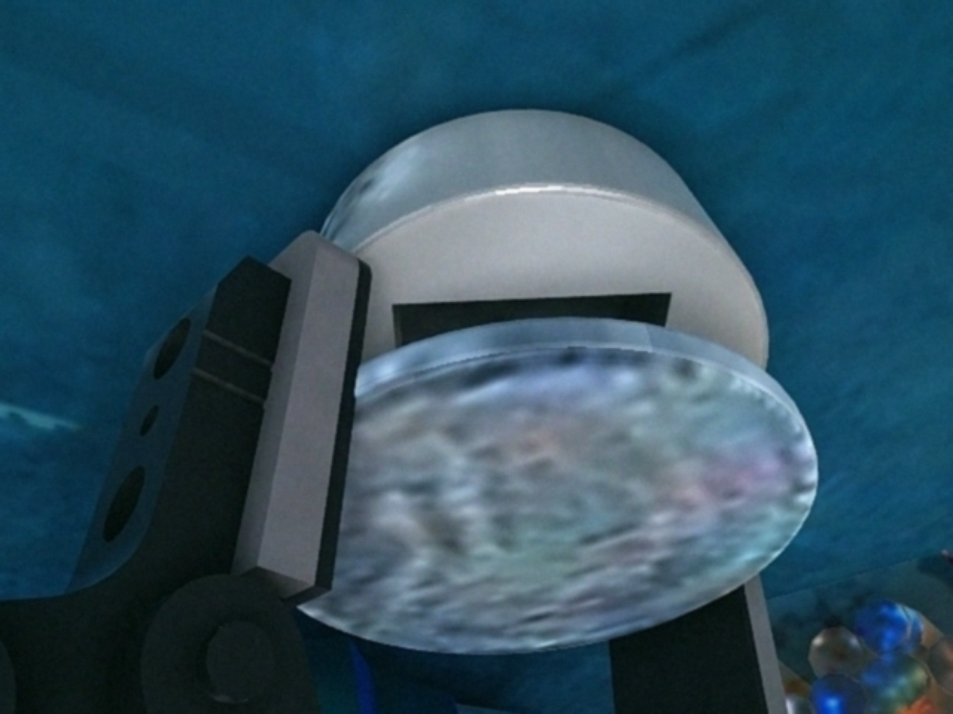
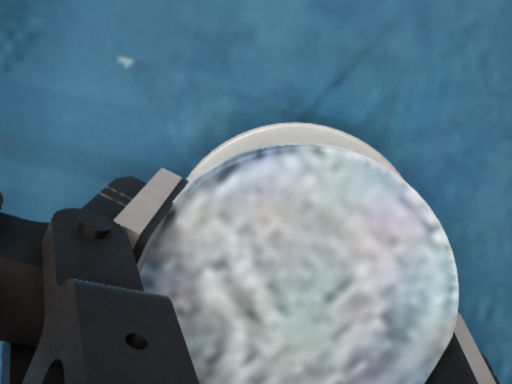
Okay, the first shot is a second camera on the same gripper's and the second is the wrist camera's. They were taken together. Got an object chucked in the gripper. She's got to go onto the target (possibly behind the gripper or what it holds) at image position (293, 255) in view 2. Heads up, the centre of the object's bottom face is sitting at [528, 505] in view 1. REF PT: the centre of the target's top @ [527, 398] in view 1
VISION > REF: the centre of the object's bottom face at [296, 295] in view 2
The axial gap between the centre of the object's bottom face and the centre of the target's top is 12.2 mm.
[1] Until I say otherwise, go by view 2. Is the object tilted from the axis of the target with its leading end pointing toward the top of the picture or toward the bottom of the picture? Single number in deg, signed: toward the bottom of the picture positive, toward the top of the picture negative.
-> -5

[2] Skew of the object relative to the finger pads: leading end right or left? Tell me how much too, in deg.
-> 0°

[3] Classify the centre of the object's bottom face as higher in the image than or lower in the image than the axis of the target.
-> Lower

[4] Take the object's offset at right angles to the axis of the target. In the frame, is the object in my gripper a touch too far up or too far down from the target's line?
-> down

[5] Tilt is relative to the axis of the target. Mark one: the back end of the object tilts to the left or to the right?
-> right

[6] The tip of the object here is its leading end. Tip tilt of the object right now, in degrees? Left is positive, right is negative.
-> +2°

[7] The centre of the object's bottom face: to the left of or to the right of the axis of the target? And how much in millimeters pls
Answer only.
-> 0.6 mm right
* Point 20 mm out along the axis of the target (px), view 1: [549, 529]
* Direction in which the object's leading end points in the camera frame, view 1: [-0.07, -0.74, 0.67]
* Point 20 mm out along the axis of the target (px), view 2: [294, 278]
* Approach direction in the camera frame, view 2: [0.06, -0.11, 0.99]
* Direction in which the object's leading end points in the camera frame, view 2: [0.02, -0.21, 0.98]
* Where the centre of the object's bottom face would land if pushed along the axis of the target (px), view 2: [295, 280]
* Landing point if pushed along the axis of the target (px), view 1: [517, 430]
